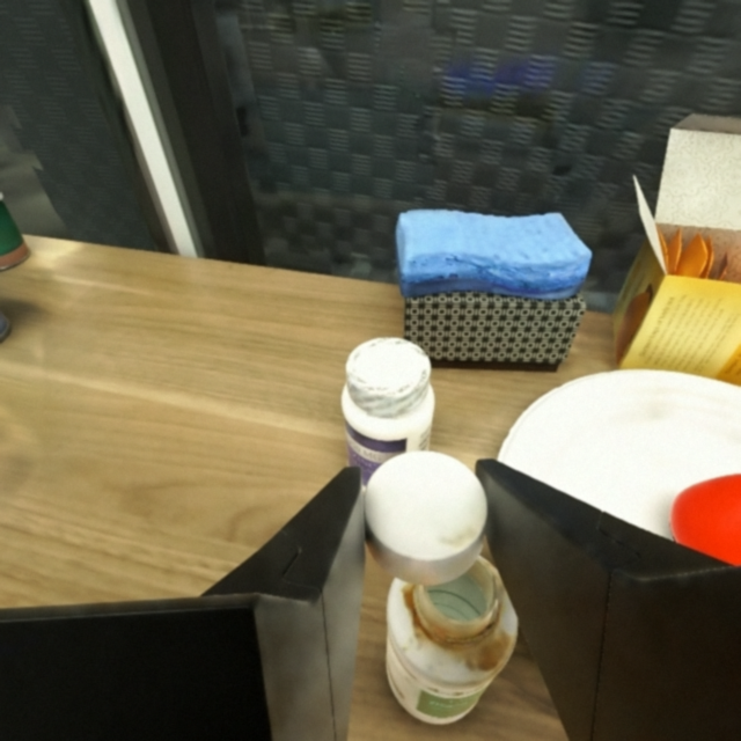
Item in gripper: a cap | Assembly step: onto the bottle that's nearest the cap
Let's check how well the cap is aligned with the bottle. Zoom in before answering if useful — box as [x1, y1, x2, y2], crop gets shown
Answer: [290, 410, 540, 660]
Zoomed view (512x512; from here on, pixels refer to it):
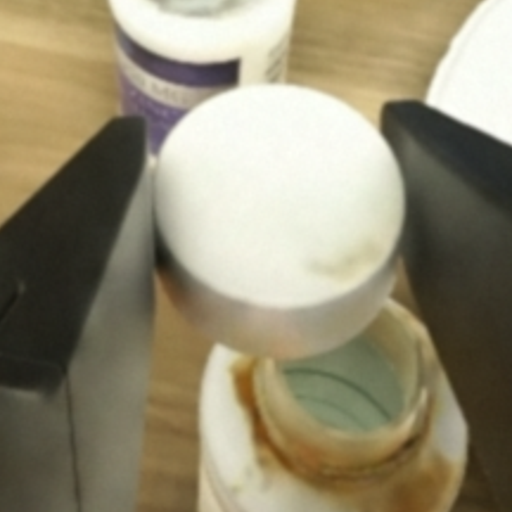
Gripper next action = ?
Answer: Swing the cap's tail end 3 degrees right and 3 degrees toward the camera, pivoting on its lower end. Move the cap 12 mm right and 6 mm away from the camera. Then push it straight on.
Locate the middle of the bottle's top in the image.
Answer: (348, 357)
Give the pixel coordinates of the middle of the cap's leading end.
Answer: (273, 237)
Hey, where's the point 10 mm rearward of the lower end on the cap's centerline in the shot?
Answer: (276, 187)
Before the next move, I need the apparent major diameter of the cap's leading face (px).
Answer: 248 px
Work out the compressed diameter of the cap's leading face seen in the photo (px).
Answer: 224 px
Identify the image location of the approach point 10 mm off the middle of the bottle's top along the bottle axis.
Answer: (356, 330)
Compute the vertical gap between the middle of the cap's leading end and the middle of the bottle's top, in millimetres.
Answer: 41 mm
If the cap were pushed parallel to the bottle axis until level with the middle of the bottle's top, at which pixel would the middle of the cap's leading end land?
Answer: (256, 370)
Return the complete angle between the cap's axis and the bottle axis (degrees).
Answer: 4 degrees
